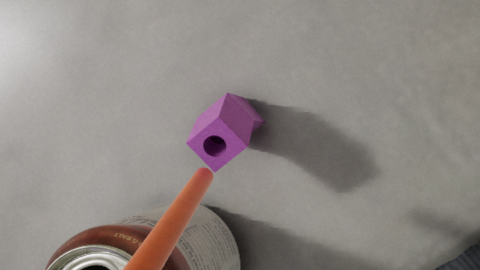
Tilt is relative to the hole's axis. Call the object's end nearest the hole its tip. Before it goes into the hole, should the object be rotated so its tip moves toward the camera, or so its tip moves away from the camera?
It should be rotated so its tip moves toward the camera.
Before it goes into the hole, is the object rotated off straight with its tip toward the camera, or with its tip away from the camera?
It's rotated with its tip away from the camera.
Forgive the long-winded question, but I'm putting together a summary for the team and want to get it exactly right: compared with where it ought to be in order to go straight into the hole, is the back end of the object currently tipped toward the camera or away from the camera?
Toward
